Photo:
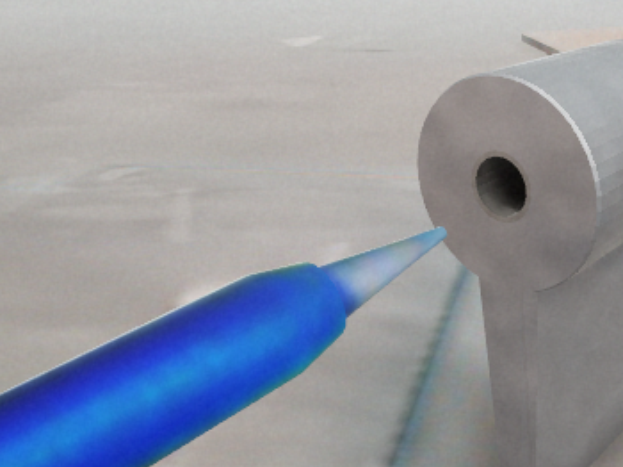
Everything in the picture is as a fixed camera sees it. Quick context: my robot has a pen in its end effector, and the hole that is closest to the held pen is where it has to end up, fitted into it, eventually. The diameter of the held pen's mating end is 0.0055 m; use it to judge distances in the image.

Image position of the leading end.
(442, 232)
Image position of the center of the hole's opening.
(500, 187)
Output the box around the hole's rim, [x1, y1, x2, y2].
[475, 156, 526, 217]
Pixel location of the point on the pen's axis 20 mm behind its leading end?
(307, 306)
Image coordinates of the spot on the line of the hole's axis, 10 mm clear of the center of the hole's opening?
(452, 208)
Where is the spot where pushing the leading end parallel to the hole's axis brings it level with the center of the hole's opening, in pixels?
(502, 203)
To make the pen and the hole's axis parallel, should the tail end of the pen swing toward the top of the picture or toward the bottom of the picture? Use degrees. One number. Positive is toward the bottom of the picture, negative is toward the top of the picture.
-2.6
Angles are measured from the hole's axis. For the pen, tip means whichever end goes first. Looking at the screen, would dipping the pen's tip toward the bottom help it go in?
Yes
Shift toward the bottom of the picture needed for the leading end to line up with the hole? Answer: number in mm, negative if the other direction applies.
-2.1
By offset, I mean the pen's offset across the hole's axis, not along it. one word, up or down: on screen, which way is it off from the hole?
down
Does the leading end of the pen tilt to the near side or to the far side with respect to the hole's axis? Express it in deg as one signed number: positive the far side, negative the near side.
-6.5
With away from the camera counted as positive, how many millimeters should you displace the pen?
-0.9 mm
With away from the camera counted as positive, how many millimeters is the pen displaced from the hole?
0.9 mm
